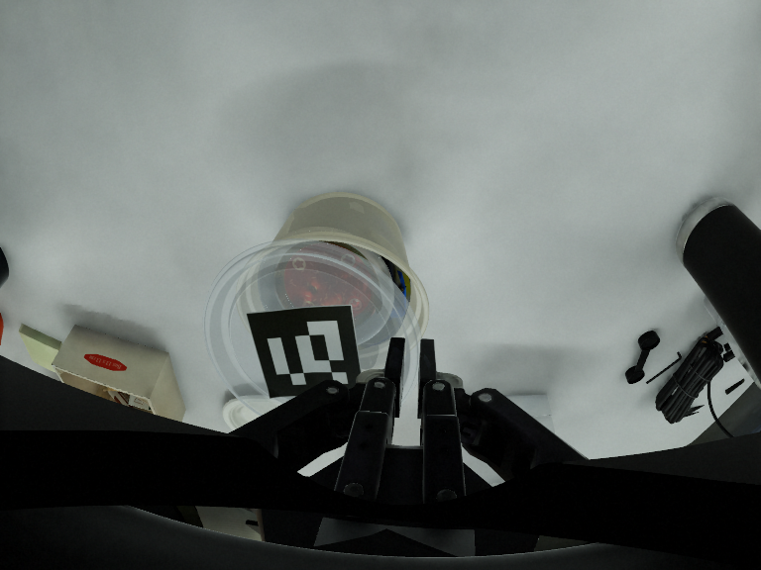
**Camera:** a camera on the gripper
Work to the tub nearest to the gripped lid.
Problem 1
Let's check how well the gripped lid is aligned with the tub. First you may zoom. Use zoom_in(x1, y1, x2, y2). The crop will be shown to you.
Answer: zoom_in(90, 140, 480, 530)
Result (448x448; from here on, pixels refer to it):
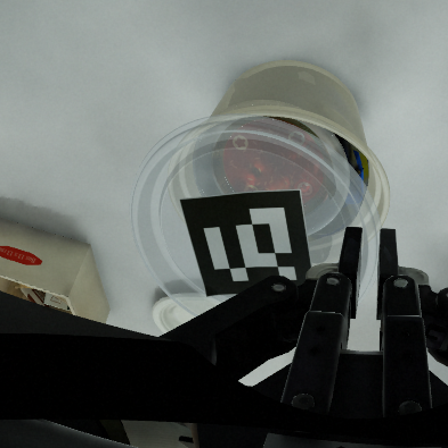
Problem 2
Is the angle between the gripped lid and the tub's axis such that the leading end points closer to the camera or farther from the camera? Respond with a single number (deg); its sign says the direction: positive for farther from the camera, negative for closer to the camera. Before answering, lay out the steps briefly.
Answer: If it were straight, the gripped lid would be seen about 52° from end-on
It's seen about 35° from end-on
Its tail end leans 52 - 35 = 17° closer to the camera, so its leading end points farther from the camera
=> +17
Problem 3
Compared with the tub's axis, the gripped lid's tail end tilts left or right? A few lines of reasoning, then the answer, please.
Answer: Leading end at x=251, y=235
10 mm back along its center line: x=246, y=246
If it were straight, that would be at x=248, y=251
The difference has a component of 3.0 px left
At about 2.22 px/mm, that's 3.0 / 2.22 = 1.4 mm
Its tail end leans asin(1.4 / 10) = 8° that way, so its leading end points right
=> left
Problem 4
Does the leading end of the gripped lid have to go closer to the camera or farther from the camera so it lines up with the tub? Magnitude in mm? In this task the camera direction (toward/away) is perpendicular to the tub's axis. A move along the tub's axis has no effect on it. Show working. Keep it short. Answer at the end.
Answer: Leading end at x=251, y=235, tub at x=276, y=204
Gap along the axis ≈ 23.7 mm
Pushed straight in, it lands at x=258, y=198
Its miss has a component of 2.4 px closer to the camera
Scale that way ≈ 1.34 px/mm
Offset = 2.4 / 1.34 = 1.8 mm
=> farther, 1.8 mm
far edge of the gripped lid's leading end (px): x=236, y=312
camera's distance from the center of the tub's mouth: 22.8 cm
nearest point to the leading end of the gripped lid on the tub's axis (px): x=270, y=240
